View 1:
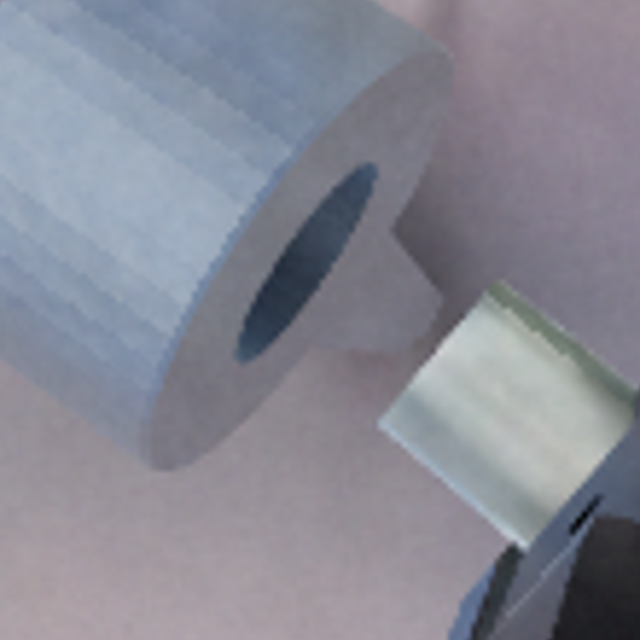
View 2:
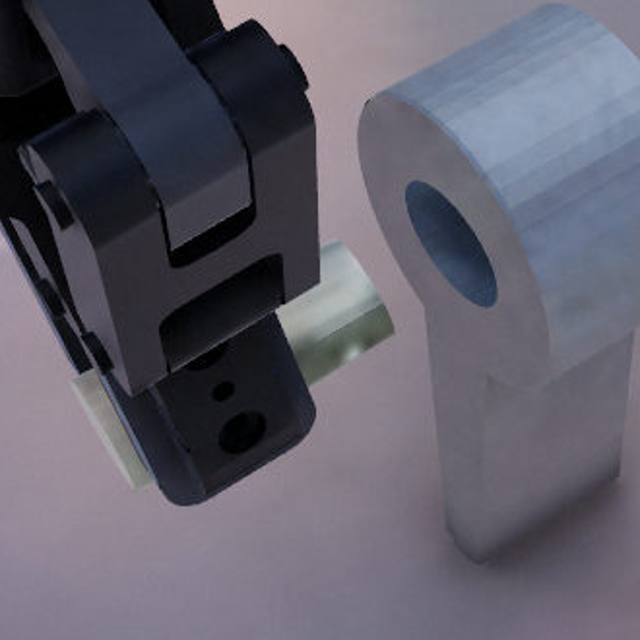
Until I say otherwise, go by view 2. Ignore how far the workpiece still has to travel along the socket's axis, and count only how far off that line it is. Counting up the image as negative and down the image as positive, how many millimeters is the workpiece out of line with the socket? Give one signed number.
-1 mm
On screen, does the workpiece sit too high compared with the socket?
Yes
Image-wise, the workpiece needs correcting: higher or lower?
Lower
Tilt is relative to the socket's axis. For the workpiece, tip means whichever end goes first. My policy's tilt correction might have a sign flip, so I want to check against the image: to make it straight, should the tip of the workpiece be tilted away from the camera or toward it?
The tip should be tilted away from the camera.
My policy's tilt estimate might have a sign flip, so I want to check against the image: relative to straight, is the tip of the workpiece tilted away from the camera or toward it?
The tip is tilted toward the camera.
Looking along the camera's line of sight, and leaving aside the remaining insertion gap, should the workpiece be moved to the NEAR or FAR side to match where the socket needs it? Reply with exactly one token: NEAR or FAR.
FAR
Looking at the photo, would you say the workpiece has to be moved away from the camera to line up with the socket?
Yes
